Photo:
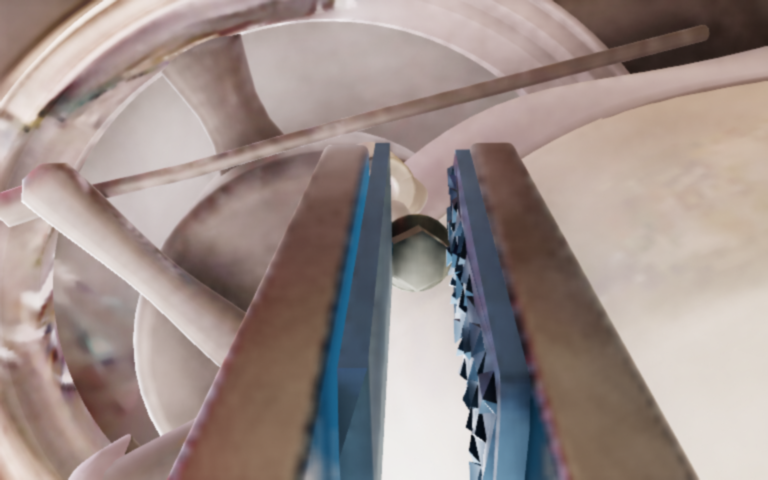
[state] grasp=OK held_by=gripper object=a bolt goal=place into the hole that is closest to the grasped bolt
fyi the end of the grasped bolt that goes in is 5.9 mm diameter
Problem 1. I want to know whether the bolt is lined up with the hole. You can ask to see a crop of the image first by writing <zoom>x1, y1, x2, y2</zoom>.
<zoom>330, 170, 450, 290</zoom>
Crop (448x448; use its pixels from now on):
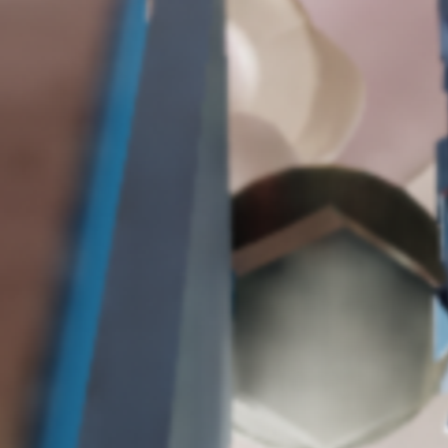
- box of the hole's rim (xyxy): [137, 20, 248, 130]
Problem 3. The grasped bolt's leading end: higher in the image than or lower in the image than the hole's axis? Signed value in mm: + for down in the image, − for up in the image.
2.9
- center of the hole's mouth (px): (192, 75)
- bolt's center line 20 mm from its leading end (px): (278, 239)
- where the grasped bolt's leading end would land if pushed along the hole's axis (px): (211, 123)
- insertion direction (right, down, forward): [-0.12, -0.25, 0.96]
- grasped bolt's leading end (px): (237, 164)
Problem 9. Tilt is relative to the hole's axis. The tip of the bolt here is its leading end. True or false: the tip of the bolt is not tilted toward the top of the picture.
True
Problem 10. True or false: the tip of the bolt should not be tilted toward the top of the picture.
False
